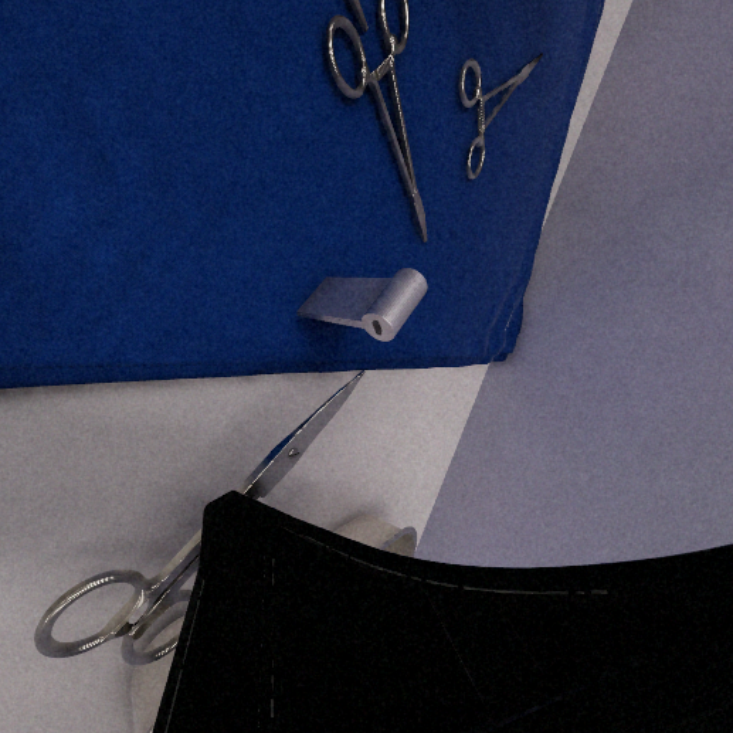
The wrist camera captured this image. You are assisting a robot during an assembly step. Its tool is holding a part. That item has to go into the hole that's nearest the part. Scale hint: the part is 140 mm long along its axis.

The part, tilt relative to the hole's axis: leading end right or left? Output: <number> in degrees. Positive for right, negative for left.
6.4

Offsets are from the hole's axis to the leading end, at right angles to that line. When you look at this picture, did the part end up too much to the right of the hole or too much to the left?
right

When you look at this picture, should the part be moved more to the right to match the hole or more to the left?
left

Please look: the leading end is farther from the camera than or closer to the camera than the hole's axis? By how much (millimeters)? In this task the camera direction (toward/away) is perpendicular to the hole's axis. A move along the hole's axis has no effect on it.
Closer, 4 mm

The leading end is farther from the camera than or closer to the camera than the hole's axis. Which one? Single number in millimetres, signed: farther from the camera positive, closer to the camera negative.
-4

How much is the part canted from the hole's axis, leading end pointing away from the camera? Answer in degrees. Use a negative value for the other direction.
-1.6

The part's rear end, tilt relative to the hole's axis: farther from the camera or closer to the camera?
Farther

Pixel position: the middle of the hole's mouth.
[377, 327]

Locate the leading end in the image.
[364, 371]

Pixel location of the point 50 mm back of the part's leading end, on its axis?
[284, 456]

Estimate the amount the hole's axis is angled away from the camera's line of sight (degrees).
57.0°

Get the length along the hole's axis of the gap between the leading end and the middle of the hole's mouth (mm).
24 mm

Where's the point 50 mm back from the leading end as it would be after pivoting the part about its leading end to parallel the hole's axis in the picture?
[295, 465]

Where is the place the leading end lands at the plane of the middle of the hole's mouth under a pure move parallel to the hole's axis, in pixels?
[392, 332]
